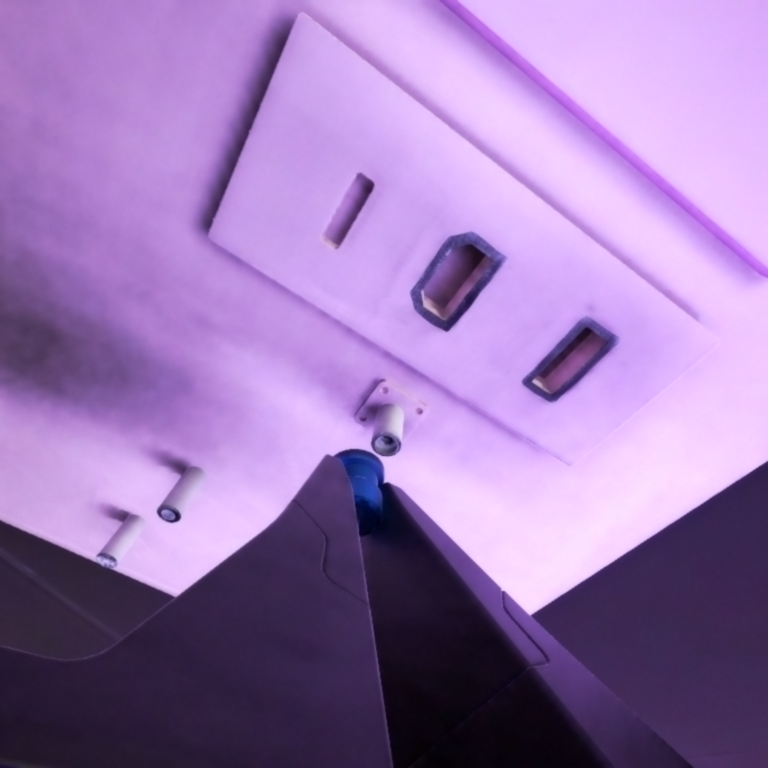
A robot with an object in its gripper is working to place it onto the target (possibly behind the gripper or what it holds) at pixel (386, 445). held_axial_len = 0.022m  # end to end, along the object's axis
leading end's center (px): x=355, y=470
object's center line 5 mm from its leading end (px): x=354, y=485
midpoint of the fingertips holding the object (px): x=359, y=483
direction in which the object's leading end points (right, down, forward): [0.00, -0.51, 0.86]
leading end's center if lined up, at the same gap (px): x=380, y=486
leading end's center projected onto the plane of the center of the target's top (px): x=364, y=430

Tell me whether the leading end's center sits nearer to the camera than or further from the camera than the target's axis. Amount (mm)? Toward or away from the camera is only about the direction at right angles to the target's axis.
4 mm nearer

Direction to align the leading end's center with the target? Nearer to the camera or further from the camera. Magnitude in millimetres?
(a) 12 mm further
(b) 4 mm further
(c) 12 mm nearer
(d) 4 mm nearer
b

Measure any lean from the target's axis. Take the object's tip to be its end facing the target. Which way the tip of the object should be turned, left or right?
It should be turned to the right.

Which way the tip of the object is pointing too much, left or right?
It points too much to the left.

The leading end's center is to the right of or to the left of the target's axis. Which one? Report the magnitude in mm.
7 mm left

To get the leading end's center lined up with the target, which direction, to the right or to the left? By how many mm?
7 mm right
